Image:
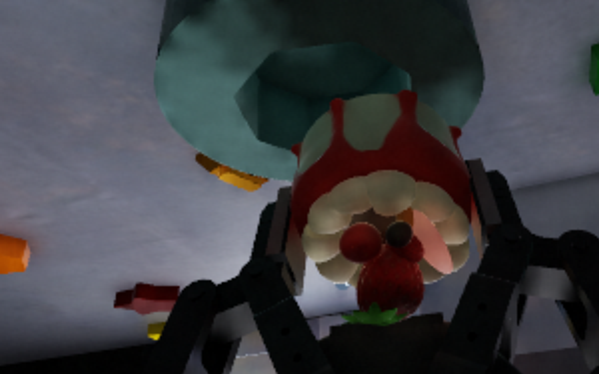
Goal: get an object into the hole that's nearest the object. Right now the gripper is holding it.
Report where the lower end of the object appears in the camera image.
(377, 162)
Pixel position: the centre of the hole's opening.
(326, 107)
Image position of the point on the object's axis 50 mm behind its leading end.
(386, 261)
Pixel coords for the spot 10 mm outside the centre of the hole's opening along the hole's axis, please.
(327, 128)
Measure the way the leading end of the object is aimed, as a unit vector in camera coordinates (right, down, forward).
[-0.06, -0.67, 0.74]
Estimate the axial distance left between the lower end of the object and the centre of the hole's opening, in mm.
19.4 mm
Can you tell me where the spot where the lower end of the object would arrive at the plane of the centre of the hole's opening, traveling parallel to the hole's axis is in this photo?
(373, 122)
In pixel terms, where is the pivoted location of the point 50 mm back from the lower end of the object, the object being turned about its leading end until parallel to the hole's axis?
(390, 283)
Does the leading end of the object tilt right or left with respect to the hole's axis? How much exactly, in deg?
right, 2°
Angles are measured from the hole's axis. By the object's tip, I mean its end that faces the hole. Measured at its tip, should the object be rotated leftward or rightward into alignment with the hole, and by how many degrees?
Leftward, 2°
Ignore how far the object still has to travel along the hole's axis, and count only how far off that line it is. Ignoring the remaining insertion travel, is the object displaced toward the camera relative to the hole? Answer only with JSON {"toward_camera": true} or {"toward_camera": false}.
{"toward_camera": false}
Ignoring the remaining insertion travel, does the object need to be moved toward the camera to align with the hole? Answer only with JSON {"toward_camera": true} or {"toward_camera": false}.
{"toward_camera": true}
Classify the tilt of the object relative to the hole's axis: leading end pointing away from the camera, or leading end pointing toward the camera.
away
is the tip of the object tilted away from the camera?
yes
